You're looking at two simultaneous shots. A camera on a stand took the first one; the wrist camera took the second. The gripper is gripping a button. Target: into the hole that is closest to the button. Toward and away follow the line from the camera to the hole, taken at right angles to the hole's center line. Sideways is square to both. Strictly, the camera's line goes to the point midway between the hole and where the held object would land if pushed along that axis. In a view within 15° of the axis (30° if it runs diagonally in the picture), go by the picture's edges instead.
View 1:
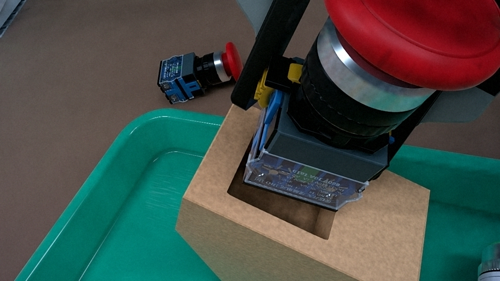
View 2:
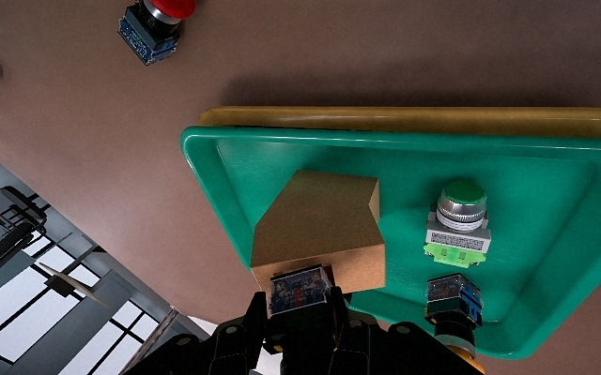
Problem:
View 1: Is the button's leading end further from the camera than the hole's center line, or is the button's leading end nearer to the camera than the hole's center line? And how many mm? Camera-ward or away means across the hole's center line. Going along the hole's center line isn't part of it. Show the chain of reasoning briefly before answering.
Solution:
View 1: leading end at (295, 163), hole at (290, 181)
View 2: leading end at (302, 282), hole at (305, 281)
Let g be the gap along the axis, d the offset away from view 1's camera, and s the offset to the right in view 1
s ≈ -2.7 mm
In view 1 it looks 6.2 mm out along the axis: 0.51 g + 0.86 d + 0.02 s = 6.2
In view 2 it looks 0.6 mm out along the axis: 0.83 g - 0.55 d + 0.08 s = 0.6
Solving: g = 4.2 mm, d = 4.8 mm
Answer: 4.8 mm further
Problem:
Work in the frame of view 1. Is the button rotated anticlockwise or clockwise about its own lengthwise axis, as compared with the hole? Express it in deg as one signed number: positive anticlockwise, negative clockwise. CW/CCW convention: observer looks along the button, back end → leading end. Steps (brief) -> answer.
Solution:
Across its leading end, its midline runs from (250, 149) to (338, 176)
Matched to the hole, that would run from (252, 143) to (337, 183)
So it's rolled about 9° anticlockwise
Answer: 9
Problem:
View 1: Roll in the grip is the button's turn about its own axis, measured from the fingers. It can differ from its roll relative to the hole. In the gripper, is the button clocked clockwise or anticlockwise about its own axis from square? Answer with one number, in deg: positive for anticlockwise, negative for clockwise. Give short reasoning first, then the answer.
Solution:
Across its leading end, its midline runs from (250, 149) to (338, 176)
Square in the fingers, that would run from (255, 138) to (335, 188)
So it's rolled about 16° anticlockwise
Answer: 16
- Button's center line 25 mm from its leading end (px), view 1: (322, 128)
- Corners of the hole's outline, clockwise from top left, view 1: (256, 127), (347, 170), (327, 241), (225, 193)
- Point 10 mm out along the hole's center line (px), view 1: (299, 169)
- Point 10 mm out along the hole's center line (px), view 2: (306, 294)
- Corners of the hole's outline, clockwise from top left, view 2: (272, 273), (330, 263), (336, 289), (283, 297)
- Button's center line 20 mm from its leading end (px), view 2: (305, 312)
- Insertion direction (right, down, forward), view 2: [-0.06, -0.58, 0.81]
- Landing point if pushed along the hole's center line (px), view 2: (302, 277)
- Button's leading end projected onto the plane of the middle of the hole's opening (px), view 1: (291, 168)
